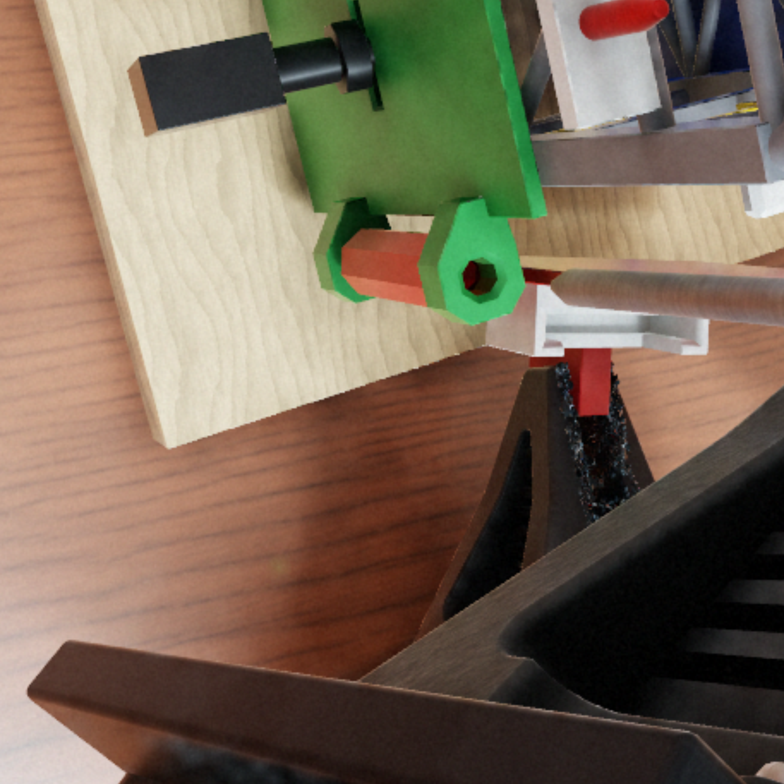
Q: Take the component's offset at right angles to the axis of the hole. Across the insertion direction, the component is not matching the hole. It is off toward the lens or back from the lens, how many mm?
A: Toward the lens, 1.6 mm.
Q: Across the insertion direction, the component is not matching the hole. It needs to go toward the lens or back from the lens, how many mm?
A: Back from the lens, 1.6 mm.
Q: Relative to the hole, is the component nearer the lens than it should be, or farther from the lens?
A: Nearer
